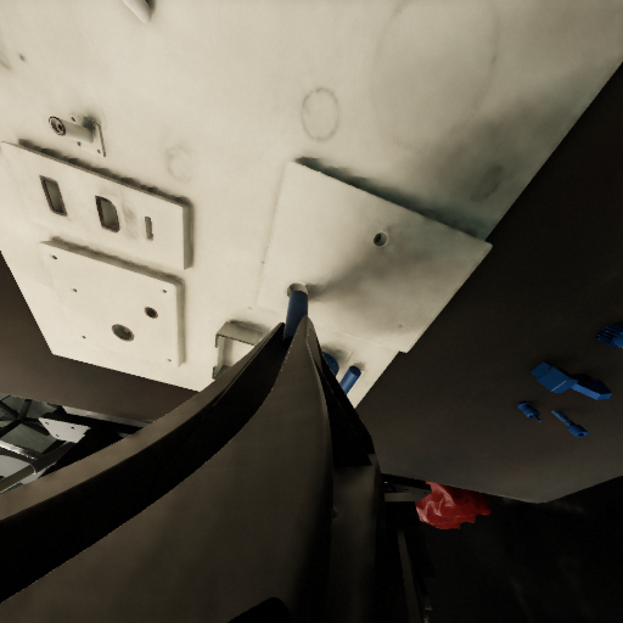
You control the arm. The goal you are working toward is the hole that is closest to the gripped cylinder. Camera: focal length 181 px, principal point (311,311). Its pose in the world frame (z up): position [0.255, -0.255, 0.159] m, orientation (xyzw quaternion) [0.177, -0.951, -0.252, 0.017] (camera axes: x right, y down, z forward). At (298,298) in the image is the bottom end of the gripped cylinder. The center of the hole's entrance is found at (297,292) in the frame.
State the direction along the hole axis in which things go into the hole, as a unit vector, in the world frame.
[0.00, 0.00, -1.00]

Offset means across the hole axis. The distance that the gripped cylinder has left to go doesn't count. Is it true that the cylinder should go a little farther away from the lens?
No

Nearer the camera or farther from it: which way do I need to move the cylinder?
Nearer the camera.

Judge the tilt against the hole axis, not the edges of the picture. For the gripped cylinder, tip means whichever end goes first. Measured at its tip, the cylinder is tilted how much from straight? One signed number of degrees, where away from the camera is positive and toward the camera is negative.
-9.4°

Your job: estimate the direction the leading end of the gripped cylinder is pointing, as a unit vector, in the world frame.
[0.12, -0.16, -0.98]

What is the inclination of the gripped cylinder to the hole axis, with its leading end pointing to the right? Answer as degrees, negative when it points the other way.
-6.5

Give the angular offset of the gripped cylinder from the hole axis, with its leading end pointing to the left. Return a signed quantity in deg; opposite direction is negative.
+6.5

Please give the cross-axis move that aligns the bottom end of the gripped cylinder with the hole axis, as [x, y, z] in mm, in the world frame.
[2.7, -1.6, 0.0]

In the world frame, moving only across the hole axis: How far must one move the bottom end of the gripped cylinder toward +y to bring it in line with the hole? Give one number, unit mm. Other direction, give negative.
-1.6

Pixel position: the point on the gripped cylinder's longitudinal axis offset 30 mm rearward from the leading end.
(296,323)

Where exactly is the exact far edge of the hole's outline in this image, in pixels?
(294,301)

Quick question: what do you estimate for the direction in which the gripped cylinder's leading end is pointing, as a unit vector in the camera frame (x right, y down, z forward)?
[0.00, -0.64, 0.77]

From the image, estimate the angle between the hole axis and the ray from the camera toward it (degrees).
24.4°

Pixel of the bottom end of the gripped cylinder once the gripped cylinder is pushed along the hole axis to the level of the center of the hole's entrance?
(299,295)

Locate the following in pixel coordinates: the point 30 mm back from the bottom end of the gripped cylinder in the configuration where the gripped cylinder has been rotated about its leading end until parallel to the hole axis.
(293,316)
